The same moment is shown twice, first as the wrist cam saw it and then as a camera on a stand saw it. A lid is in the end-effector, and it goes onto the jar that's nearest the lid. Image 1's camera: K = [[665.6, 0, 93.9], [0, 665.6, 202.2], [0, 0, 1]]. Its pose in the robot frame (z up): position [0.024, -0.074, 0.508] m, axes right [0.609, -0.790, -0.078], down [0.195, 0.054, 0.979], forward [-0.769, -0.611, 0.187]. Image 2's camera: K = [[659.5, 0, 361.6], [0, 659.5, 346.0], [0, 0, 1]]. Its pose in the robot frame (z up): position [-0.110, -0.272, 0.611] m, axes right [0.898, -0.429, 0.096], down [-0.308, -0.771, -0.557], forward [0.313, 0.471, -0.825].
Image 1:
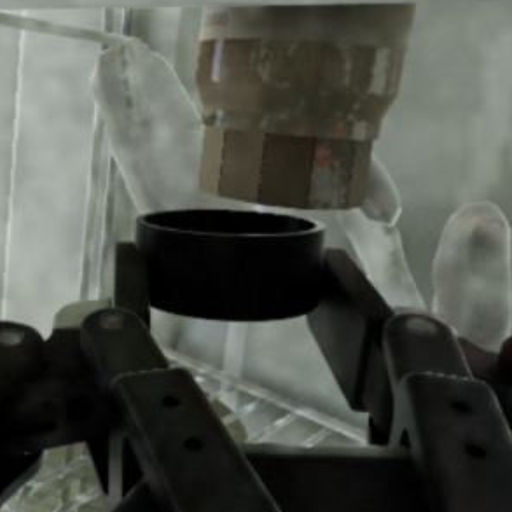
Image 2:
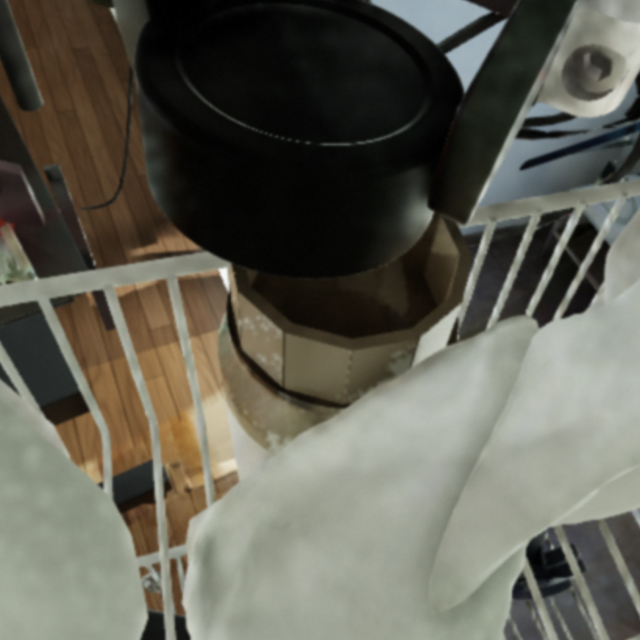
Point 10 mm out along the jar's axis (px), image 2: (357, 201)
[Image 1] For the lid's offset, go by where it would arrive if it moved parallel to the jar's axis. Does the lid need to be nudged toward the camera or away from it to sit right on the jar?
Away from it
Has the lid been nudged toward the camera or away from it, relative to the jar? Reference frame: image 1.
Toward it
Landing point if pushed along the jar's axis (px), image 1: (230, 193)
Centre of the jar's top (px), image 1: (278, 194)
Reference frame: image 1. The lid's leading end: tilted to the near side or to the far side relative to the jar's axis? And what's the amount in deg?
Far side, 3°
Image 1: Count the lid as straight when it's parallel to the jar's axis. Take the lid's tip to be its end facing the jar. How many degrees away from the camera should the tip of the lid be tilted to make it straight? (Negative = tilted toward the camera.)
-3°
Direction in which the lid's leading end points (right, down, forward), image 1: [0.01, -0.99, -0.12]
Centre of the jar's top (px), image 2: (351, 247)
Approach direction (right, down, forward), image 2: [-0.10, 0.56, 0.82]
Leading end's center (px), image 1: (227, 220)
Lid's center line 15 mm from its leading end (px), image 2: (307, 88)
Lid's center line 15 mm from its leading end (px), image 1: (225, 281)
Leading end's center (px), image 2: (295, 173)
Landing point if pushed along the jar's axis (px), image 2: (295, 204)
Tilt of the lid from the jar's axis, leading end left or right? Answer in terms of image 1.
Left
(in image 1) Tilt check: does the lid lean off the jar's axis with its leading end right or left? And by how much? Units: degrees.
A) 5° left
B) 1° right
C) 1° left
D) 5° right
A
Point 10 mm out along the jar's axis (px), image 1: (272, 234)
